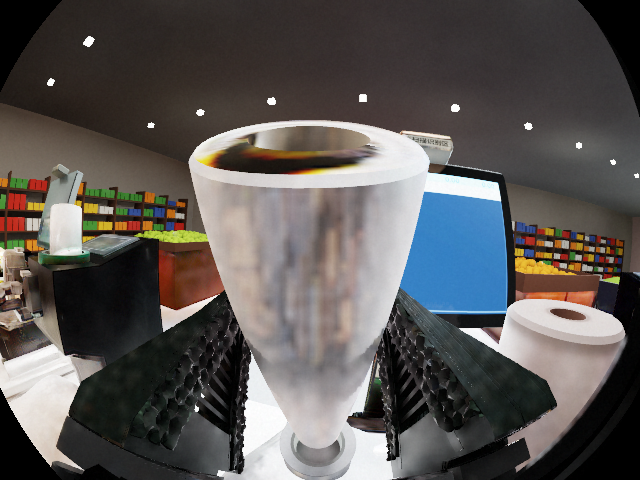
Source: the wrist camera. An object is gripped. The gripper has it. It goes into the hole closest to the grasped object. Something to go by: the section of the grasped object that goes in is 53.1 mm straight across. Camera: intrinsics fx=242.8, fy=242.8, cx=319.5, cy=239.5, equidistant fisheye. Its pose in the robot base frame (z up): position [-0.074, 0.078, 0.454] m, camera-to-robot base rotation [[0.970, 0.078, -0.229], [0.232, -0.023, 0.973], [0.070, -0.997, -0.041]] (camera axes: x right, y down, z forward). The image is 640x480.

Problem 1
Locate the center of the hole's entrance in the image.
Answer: (317, 442)
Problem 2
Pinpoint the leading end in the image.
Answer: (317, 428)
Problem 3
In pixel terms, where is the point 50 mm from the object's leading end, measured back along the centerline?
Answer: (317, 419)
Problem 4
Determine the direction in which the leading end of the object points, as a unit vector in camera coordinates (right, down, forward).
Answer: [0.00, 0.81, 0.58]
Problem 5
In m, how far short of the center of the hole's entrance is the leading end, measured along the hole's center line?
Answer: Unclear from this far: probably 0.0000 to 0.0160 m. A closer look would settle it.
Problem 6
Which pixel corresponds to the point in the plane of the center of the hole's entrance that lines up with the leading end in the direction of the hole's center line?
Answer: (317, 429)
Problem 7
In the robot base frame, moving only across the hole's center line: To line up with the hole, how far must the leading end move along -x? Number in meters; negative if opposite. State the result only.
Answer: -0.0046
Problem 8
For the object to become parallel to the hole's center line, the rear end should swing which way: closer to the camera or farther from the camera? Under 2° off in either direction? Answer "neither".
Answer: farther
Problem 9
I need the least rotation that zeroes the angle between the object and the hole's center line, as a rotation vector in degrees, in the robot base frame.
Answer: [-9, -3, -1]
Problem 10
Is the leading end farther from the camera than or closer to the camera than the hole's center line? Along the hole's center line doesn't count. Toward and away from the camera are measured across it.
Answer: farther
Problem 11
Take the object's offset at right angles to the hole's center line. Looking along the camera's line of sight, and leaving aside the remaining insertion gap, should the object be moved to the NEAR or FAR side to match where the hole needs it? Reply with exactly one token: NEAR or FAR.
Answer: NEAR
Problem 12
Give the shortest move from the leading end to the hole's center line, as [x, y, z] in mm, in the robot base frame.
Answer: [4.6, -15.4, -7.1]
